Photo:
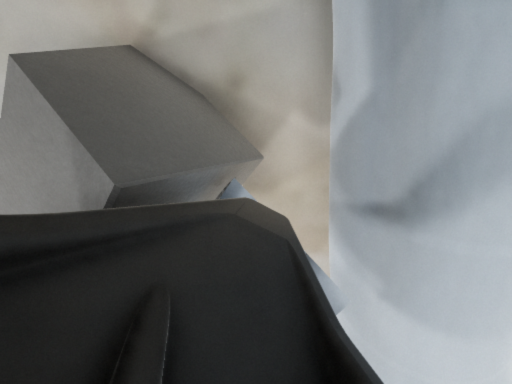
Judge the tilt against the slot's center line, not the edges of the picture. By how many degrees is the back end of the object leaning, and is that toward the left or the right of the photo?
3°, toward the left.
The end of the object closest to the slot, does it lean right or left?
It leans right.
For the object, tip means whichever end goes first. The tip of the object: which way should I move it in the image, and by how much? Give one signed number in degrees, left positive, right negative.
3°
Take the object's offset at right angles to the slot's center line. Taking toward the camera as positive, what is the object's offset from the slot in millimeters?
8.3 mm
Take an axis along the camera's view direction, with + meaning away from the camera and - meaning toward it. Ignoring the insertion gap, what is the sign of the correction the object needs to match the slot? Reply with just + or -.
+
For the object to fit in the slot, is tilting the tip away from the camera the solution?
No
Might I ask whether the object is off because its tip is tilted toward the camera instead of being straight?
No
